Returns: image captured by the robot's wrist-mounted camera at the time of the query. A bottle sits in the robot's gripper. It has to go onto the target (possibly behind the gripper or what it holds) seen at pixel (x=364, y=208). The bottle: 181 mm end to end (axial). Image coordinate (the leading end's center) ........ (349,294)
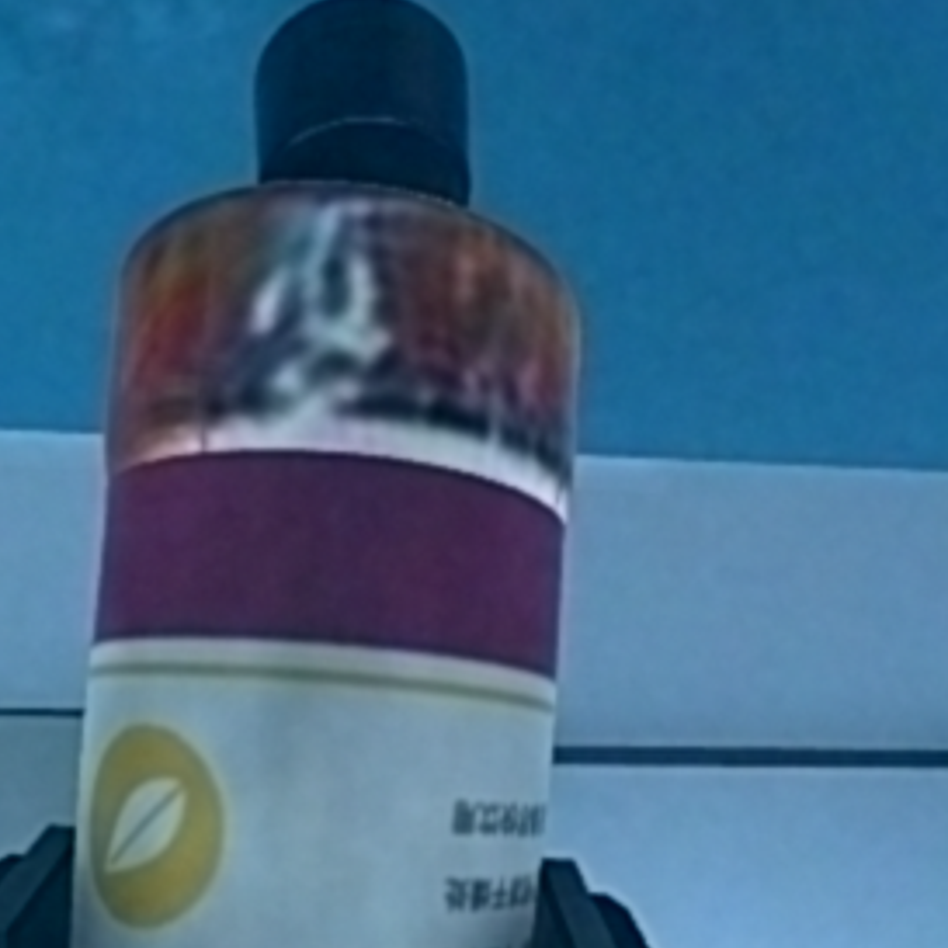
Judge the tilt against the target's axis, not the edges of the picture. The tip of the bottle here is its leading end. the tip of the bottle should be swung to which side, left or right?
left
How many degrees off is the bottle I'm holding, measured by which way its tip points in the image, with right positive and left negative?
6°
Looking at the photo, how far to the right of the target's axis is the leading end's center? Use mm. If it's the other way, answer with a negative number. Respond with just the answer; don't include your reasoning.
-2
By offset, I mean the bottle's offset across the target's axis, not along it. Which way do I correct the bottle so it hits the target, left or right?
right
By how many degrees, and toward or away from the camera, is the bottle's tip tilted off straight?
13 degrees, toward the camera.
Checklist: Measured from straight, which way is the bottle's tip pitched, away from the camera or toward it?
The tip is pitched 13° toward the camera.
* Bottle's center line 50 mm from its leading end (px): (321,657)
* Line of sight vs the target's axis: 49°
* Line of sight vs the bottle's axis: 66°
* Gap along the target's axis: 14 mm
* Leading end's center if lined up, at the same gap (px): (366,296)
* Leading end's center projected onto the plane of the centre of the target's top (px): (348,205)
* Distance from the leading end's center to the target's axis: 2 mm
